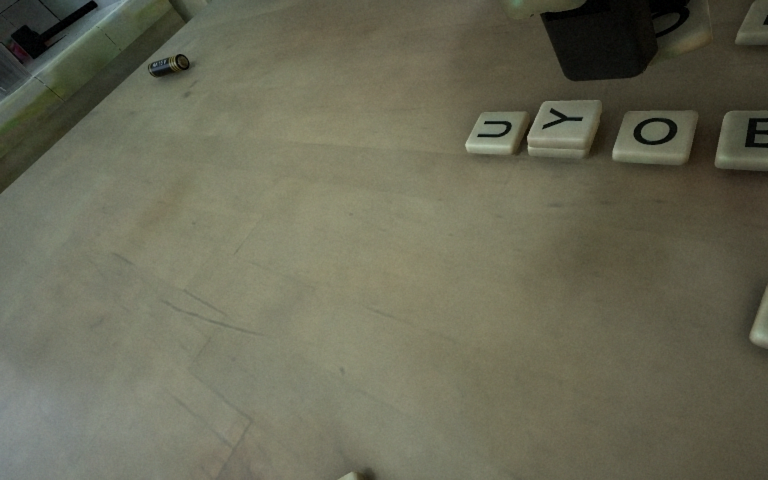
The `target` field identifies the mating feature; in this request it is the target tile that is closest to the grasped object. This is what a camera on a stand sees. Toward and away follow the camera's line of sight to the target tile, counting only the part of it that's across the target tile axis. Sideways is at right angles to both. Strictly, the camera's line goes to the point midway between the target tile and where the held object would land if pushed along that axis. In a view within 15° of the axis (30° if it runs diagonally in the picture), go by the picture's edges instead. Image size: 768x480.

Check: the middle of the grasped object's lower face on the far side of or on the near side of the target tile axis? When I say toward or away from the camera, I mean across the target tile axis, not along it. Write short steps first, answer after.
Bottom at (663, 39), target tile at (654, 130)
Gap along the axis ≈ 25.2 mm
Pushed straight on, it lands at (652, 116)
Its miss has a component of 14.9 px to the far side
Scale that way ≈ 2.3 px/mm
Offset = 14.9 / 2.3 = 6.5 mm
Final answer: Far side
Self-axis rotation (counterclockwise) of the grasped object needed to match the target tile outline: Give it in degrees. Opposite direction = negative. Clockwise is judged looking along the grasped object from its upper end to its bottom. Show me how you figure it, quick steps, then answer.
Across its bottom, its midline runs from (621, 55) to (710, 21)
Matched to the target tile, that would run from (622, 51) to (710, 25)
So it's rolled about 10° counterclockwise
Final answer: -10
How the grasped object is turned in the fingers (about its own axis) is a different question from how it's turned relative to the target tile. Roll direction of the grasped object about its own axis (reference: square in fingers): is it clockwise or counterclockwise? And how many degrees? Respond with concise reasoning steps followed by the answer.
Across its bottom, its midline runs from (621, 55) to (710, 21)
Square in the fingers, that would run from (625, 45) to (707, 32)
So it's rolled about 25° counterclockwise
Final answer: 25° counterclockwise
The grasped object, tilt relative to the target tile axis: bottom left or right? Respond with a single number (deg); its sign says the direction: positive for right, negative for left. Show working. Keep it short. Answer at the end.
Bottom at (663, 39)
10 mm back along its center line: (654, 5)
If it were straight, that would be at (668, 0)
The difference has a component of 14.0 px left
At about 5.08 px/mm, that's 14.0 / 5.08 = 2.8 mm
Its upper end leans asin(2.8 / 10) = 16° that way, so its bottom points right
Final answer: 16
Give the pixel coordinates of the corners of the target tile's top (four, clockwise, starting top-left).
(625, 109), (700, 108), (689, 155), (611, 152)
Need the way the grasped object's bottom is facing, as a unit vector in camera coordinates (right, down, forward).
[0.62, 0.54, 0.56]
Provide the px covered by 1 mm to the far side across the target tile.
2.4
